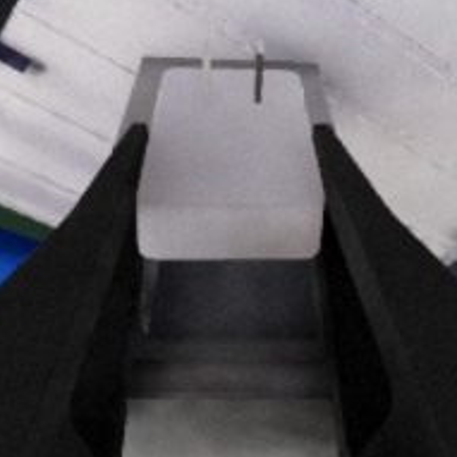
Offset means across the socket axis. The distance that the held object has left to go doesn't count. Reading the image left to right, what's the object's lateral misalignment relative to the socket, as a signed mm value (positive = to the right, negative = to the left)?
-2.5 mm

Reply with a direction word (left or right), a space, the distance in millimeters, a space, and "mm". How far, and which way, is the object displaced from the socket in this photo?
left 2.5 mm

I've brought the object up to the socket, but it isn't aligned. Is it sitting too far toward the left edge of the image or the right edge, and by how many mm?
The left edge, 2.5 mm

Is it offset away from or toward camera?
Away

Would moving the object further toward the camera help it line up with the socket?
Yes

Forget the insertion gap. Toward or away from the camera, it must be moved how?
Toward the camera
